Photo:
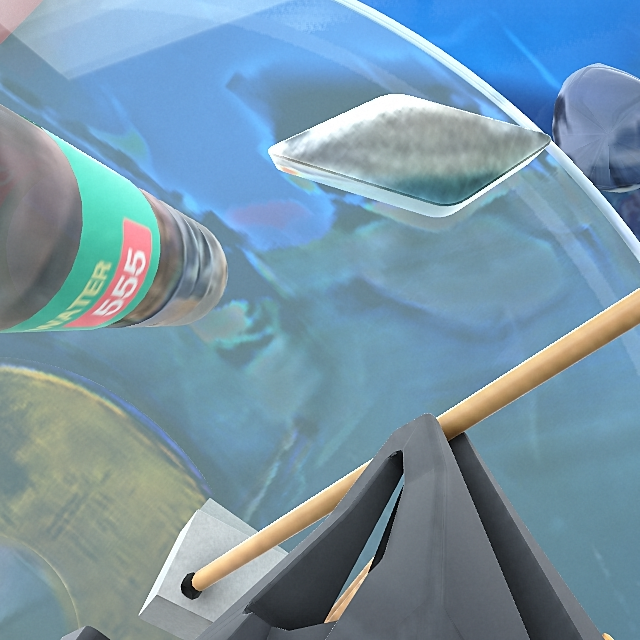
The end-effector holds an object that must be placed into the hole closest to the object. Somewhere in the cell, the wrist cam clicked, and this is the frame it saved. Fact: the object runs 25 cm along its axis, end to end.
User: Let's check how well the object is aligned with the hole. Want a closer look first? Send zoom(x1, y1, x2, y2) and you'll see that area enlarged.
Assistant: zoom(150, 520, 250, 620)
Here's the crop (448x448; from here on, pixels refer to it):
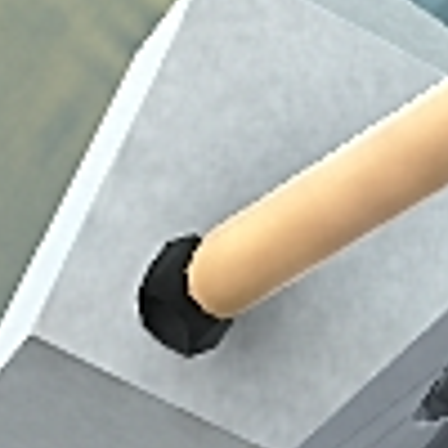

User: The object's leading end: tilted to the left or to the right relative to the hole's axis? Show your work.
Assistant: Leading end at [219, 276]
30 mm back along its center line: [394, 166]
If it were straight, that would be at [345, 140]
The difference has a component of 54.5 px to the right
At about 10.93 px/mm, that's 54.5 / 10.93 = 5.0 mm
Its rear end leans asin(5.0 / 30) = 10° that way, so its leading end points to the left
Final answer: left

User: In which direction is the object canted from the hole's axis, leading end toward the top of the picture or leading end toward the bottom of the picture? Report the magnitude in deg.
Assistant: 1° up

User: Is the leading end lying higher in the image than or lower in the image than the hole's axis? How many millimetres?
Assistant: 1.0 mm higher
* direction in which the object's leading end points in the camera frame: [-0.65, 0.61, 0.45]
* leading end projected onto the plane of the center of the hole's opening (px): [210, 286]
